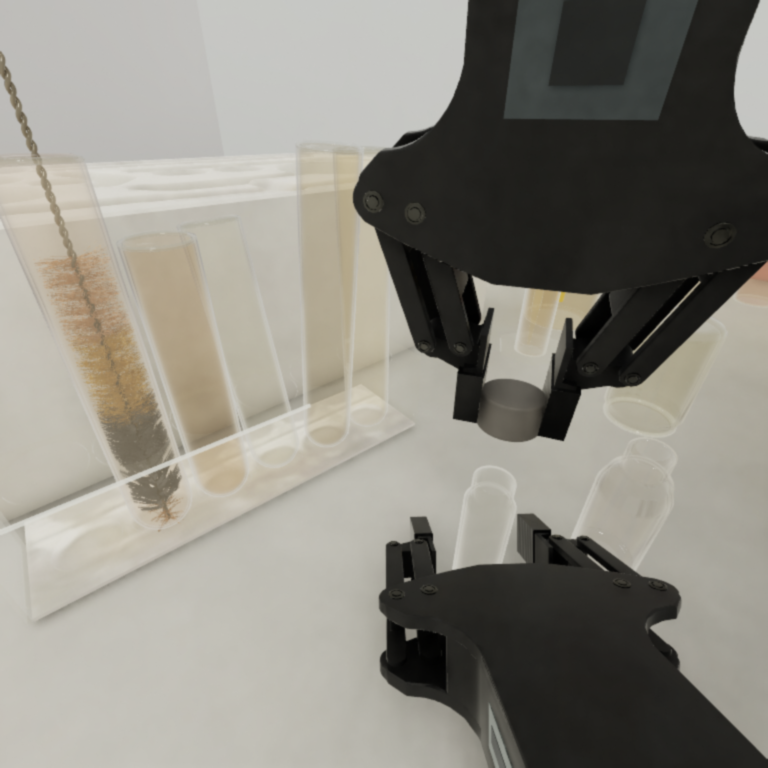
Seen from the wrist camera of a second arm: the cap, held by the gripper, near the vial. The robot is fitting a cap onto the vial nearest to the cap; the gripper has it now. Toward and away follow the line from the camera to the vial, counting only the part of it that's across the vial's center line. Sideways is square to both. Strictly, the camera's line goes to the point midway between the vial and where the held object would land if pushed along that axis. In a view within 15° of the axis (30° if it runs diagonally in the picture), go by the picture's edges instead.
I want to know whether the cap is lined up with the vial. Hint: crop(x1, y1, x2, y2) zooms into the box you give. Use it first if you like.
crop(410, 340, 630, 560)
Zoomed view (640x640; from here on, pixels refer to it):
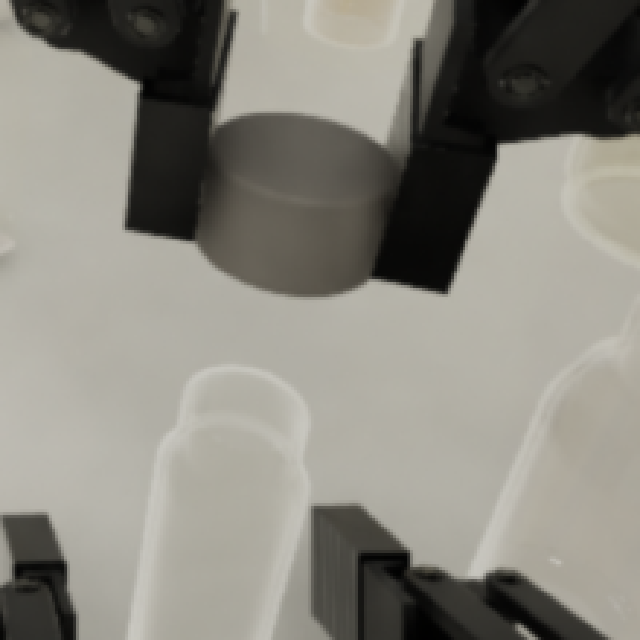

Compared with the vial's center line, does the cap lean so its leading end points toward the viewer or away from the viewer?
Toward

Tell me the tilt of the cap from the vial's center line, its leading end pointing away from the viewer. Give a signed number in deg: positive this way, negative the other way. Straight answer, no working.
-4.8

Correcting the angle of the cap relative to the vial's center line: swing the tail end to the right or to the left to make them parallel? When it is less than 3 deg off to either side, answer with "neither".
neither

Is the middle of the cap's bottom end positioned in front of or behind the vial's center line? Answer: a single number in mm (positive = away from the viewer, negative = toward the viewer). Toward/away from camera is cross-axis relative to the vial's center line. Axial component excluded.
-5.7
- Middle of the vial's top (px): [247, 400]
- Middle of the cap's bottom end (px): [283, 246]
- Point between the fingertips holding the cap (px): [289, 208]
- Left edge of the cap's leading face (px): [192, 226]
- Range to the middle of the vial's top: 16.6 cm
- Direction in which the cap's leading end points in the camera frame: [-0.04, 0.88, 0.47]
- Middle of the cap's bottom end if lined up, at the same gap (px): [285, 217]
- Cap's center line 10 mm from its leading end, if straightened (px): [298, 173]
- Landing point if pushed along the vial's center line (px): [244, 432]
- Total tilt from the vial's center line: 4.8 deg
